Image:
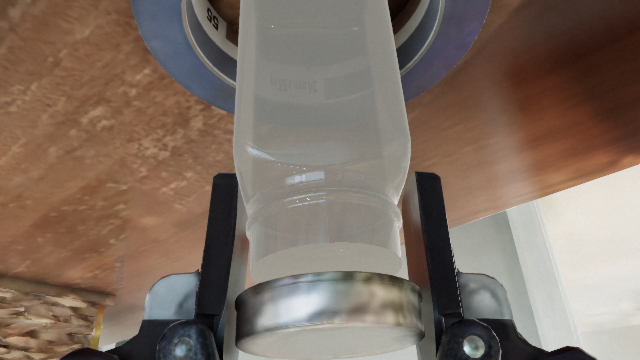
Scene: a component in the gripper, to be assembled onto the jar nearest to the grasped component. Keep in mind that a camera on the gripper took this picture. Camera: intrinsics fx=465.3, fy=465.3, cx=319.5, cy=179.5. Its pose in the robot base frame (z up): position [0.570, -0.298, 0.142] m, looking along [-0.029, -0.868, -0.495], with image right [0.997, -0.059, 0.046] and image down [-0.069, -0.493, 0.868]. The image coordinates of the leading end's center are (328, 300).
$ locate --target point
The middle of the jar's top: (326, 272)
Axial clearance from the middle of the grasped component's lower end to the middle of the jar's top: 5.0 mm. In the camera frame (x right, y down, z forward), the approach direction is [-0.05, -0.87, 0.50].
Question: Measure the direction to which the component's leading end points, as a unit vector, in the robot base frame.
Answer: [0.01, 0.00, -1.00]

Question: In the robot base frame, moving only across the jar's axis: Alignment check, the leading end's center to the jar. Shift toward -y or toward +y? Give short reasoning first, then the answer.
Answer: Move to the right ≈ -0.1 mm, along [1.00, -0.03, 0.00]
Move away from the viewer ≈ -6.1 mm, along [-0.03, -1.00, 0.00]
y: -0.1 × -0.03 + -6.1 × -1.0 = 6.1 mm
Final answer: +y

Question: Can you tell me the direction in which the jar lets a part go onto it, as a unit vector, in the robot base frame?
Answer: [0.00, 0.00, -1.00]

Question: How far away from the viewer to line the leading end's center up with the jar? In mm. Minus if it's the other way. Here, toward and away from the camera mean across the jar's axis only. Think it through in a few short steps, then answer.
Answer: Leading end at (328, 300), jar at (326, 272)
Gap along the axis ≈ 5.0 mm
Pushed straight on, it lands at (327, 280)
Its miss has a component of 7.8 px away from the viewer
Scale that way ≈ 1.28 px/mm
Offset = 7.8 / 1.28 = 6.1 mm
Final answer: -6.1

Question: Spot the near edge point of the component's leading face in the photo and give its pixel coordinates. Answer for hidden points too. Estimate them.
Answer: (326, 269)

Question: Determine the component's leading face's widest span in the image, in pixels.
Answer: 186

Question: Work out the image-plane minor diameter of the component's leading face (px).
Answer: 52

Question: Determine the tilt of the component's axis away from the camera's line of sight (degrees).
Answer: 75
